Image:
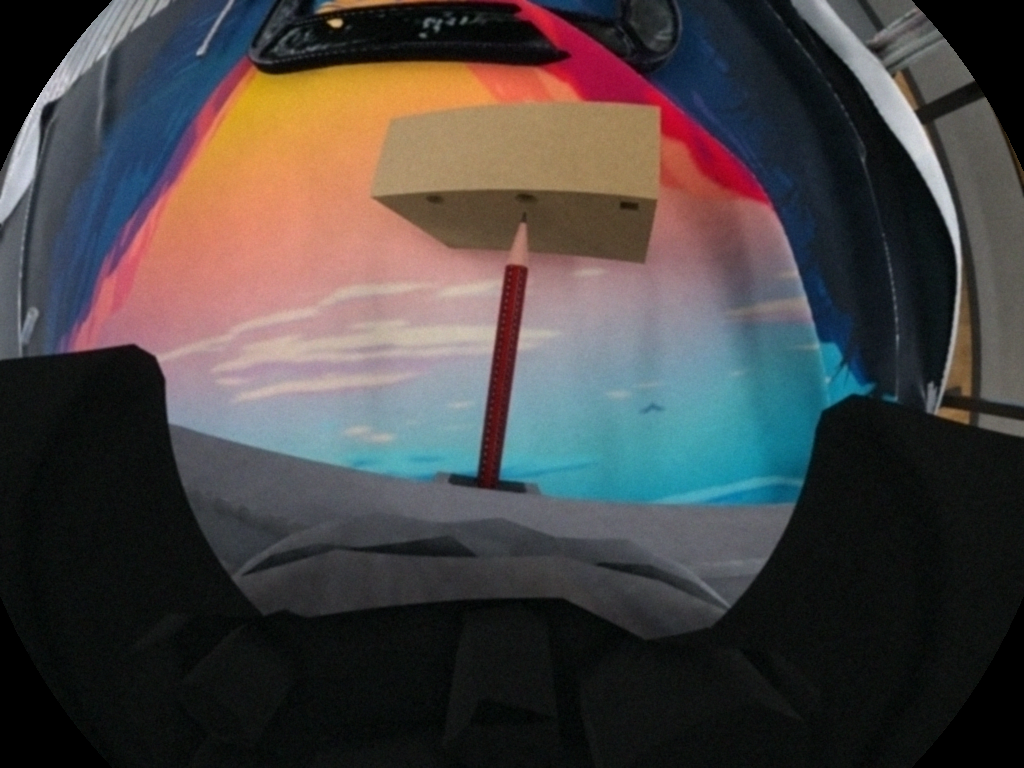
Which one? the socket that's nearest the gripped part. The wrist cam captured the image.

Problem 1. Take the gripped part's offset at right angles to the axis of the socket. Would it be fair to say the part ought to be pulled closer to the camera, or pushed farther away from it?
pulled

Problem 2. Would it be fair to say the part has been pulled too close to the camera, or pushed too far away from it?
pushed
